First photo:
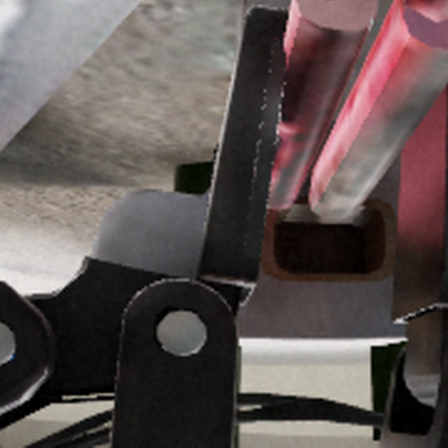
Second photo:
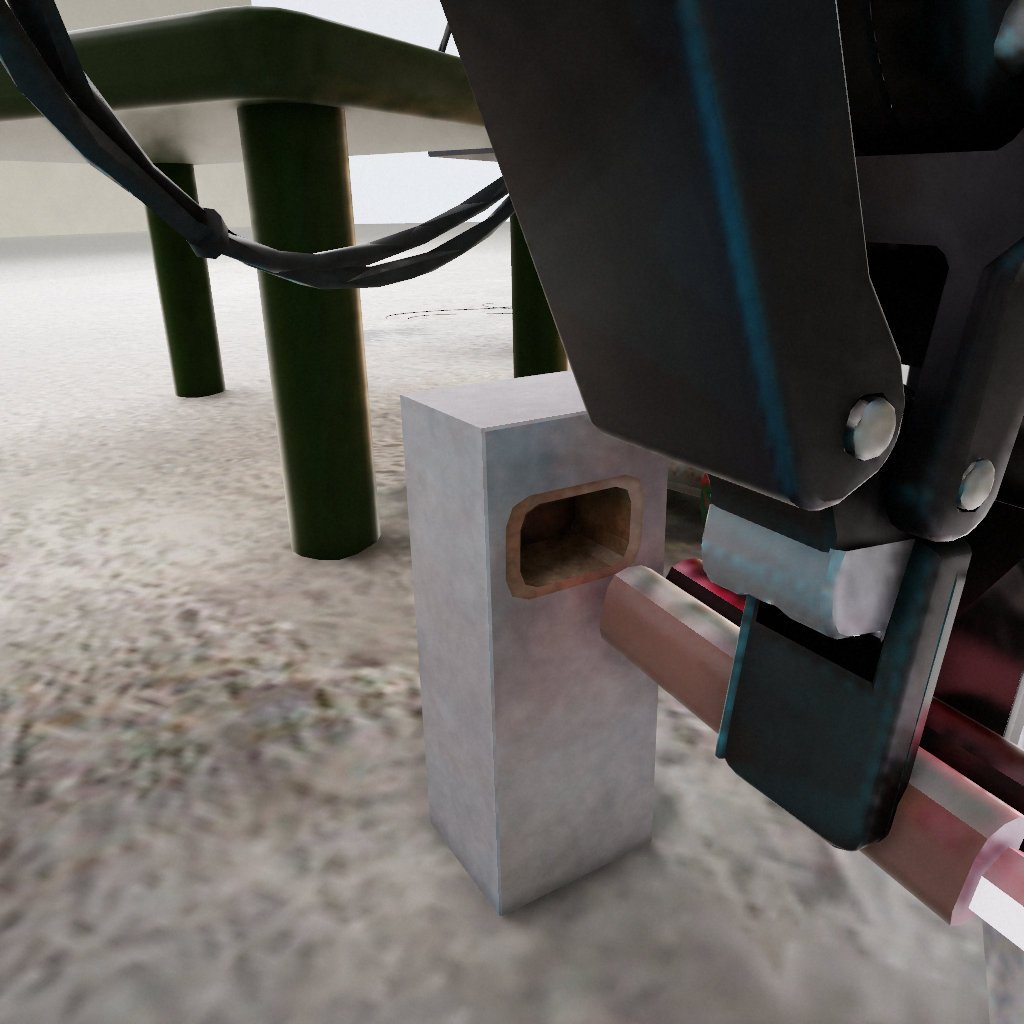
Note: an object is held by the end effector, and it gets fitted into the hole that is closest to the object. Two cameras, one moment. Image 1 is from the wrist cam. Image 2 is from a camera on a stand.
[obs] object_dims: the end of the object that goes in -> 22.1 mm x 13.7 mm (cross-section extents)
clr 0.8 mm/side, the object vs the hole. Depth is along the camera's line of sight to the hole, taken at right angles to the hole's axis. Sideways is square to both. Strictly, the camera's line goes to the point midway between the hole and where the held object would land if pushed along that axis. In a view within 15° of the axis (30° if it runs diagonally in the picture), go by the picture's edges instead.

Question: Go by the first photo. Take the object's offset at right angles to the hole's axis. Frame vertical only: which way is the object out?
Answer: Toward the top
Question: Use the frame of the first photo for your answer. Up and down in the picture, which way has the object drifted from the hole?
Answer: Up
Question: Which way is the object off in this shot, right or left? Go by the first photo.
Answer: It's off to the left.
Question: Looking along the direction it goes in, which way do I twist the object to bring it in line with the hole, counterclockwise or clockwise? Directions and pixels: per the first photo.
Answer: Twist it 7° counterclockwise.
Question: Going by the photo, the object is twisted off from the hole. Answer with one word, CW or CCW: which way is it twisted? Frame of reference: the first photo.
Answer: CW
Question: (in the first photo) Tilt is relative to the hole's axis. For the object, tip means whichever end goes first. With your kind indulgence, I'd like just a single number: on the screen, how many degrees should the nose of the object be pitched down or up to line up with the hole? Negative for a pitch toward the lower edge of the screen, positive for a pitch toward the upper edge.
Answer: +5°
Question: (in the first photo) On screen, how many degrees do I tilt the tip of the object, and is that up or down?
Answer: 5°, up
